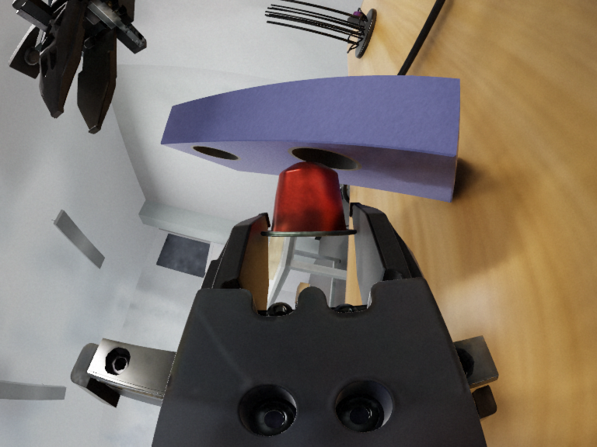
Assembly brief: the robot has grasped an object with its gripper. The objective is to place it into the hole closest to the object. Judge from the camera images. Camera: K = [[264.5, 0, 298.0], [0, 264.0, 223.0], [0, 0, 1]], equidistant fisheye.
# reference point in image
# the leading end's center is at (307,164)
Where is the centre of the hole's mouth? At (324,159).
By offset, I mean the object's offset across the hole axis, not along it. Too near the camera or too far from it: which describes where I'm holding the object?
Too near the camera.

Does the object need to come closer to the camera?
No.

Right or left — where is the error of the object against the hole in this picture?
Left

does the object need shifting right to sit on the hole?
yes

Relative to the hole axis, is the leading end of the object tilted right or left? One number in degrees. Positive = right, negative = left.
-13.9

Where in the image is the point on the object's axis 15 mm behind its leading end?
(308,202)

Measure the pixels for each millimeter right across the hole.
2.4

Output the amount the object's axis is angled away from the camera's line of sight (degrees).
77.0

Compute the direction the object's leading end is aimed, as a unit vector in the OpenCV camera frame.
[-0.02, -1.00, 0.00]

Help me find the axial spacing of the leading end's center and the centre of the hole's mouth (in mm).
4.6

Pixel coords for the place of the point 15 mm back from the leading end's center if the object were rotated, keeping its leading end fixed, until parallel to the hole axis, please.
(299,201)

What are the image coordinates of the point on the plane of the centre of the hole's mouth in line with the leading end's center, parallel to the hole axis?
(310,153)
